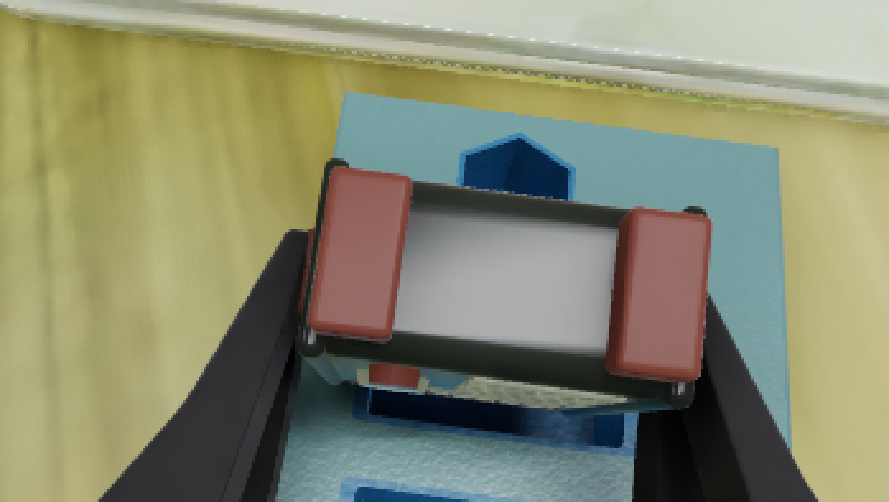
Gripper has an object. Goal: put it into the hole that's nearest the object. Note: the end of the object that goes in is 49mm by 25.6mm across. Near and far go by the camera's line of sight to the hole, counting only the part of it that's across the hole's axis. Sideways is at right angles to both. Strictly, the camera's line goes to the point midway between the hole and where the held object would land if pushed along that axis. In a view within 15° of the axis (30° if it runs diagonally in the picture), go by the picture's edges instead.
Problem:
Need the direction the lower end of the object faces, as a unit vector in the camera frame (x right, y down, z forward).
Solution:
[-0.01, 0.14, 0.99]
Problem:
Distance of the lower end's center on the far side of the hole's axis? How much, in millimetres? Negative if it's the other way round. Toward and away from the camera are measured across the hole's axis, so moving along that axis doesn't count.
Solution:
1
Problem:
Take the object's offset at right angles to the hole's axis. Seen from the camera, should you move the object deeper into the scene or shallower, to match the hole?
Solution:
Shallower
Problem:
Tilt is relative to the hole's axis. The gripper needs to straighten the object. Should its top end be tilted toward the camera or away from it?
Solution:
away
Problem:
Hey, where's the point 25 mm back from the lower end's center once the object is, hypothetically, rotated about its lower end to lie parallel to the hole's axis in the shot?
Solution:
(475, 288)
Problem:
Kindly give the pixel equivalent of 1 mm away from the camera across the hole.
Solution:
4.8
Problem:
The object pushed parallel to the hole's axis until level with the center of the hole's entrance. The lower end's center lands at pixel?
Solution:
(456, 340)
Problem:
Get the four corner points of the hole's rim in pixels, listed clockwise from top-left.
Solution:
(383, 288), (627, 321), (623, 449), (365, 414)
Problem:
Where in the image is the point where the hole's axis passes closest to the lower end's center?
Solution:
(501, 363)
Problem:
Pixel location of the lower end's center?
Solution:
(458, 336)
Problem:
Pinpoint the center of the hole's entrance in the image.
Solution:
(499, 366)
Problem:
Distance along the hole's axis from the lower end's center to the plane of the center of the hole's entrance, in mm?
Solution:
2 mm
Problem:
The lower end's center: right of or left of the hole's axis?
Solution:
Left
